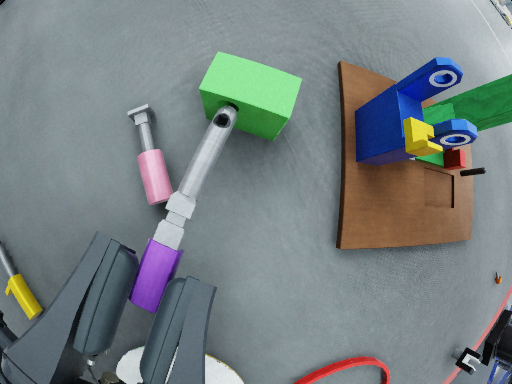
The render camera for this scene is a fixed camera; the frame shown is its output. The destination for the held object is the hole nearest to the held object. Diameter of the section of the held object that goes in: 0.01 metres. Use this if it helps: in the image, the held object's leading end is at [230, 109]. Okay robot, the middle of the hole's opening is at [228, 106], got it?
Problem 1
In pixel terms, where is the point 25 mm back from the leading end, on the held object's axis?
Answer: [207, 153]
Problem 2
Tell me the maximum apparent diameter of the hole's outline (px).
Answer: 23
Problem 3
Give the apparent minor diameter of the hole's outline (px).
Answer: 9
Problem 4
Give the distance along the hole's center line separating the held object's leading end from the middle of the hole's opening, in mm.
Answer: 1.8
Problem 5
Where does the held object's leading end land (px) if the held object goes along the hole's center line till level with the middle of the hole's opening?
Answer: [231, 106]
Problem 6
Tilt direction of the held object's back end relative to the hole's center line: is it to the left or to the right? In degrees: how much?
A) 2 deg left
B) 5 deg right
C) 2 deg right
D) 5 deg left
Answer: D
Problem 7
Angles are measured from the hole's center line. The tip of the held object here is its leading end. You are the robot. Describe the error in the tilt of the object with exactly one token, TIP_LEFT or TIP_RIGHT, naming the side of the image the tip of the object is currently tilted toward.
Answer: TIP_RIGHT
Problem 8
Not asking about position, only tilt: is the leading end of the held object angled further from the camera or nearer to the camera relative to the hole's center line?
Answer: Further
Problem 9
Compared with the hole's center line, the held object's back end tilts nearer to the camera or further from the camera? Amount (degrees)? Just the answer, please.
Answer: 8 deg nearer
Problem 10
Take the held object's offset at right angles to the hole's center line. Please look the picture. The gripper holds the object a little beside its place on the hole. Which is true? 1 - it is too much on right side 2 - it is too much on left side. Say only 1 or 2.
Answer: 1
